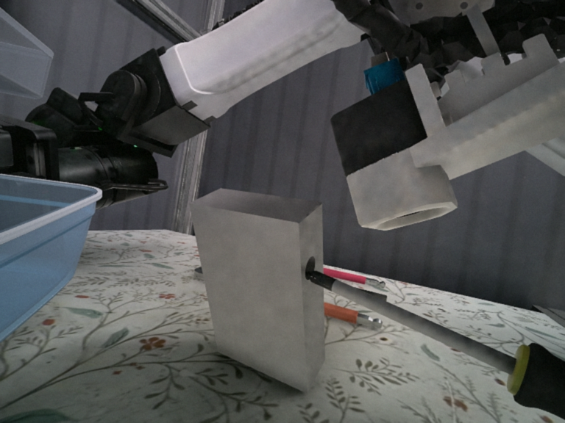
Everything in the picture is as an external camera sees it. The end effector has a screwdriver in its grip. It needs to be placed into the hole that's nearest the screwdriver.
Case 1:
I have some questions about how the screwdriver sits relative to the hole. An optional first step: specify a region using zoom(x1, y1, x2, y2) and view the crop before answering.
zoom(260, 230, 360, 330)
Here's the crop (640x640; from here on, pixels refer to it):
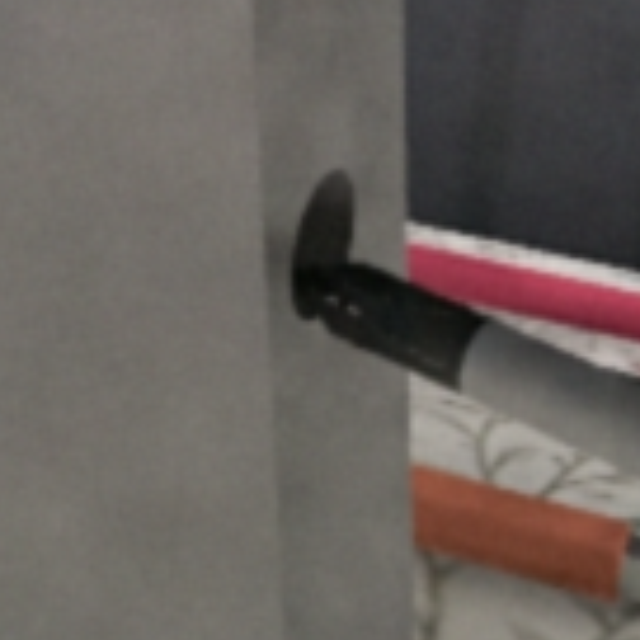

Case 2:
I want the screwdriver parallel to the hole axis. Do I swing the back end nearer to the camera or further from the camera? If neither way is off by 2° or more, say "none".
Further

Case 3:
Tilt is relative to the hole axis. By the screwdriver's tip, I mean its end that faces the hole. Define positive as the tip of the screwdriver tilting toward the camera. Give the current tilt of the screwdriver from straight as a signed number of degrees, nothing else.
-4

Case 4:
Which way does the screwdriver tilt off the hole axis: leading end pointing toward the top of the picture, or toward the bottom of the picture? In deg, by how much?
9° up

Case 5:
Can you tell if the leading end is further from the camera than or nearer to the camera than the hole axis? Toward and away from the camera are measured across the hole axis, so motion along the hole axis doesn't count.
Nearer

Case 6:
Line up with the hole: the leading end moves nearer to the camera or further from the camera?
Further

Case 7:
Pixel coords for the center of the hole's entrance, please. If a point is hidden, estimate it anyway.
(323, 244)

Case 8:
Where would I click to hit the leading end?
(294, 274)

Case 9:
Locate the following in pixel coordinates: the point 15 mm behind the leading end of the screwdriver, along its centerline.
(484, 360)

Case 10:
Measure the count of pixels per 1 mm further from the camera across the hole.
5.3

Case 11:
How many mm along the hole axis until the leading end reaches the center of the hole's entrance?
0 mm

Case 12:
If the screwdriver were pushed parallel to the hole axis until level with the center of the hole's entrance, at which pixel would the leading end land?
(292, 273)

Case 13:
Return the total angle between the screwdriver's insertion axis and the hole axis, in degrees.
10
